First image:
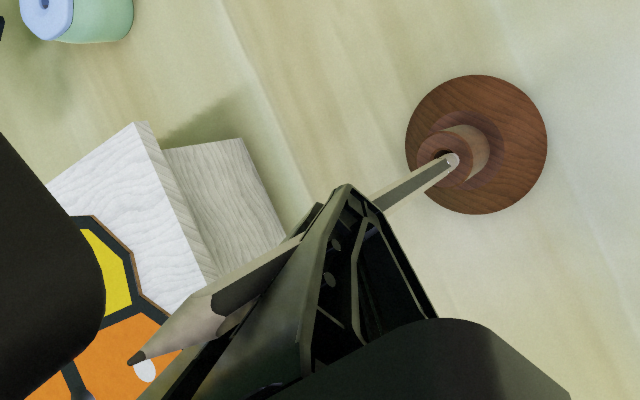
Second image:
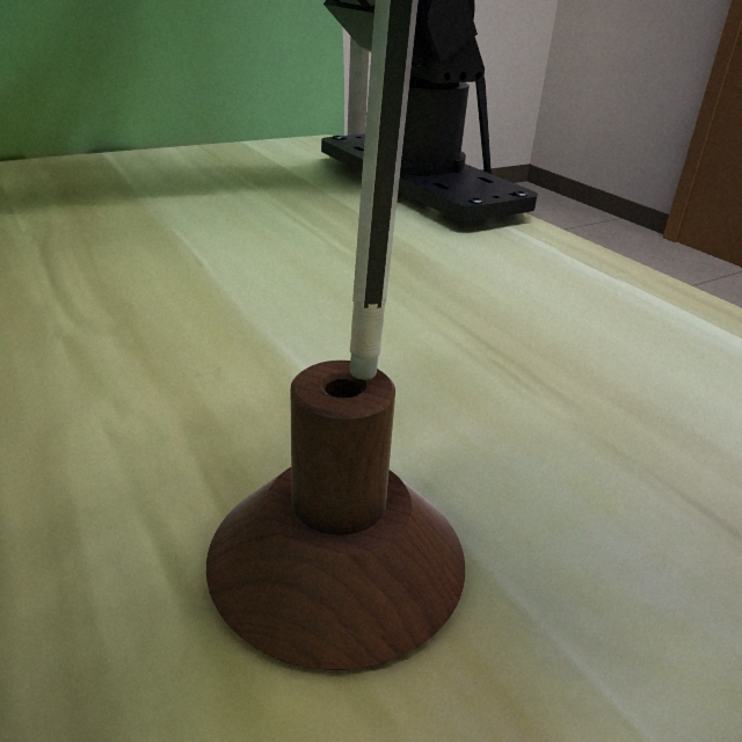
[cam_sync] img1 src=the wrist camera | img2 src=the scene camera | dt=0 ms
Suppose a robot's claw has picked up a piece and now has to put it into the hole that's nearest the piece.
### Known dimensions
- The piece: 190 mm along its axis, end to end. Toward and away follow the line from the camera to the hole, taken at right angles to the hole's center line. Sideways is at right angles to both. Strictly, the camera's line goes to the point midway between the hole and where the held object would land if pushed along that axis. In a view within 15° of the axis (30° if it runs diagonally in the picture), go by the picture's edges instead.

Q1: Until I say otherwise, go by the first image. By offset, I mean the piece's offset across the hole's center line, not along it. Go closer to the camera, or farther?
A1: Farther.

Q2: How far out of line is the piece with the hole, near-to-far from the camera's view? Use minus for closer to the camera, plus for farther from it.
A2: -4.5 mm

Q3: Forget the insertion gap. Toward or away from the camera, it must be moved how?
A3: Away from the camera
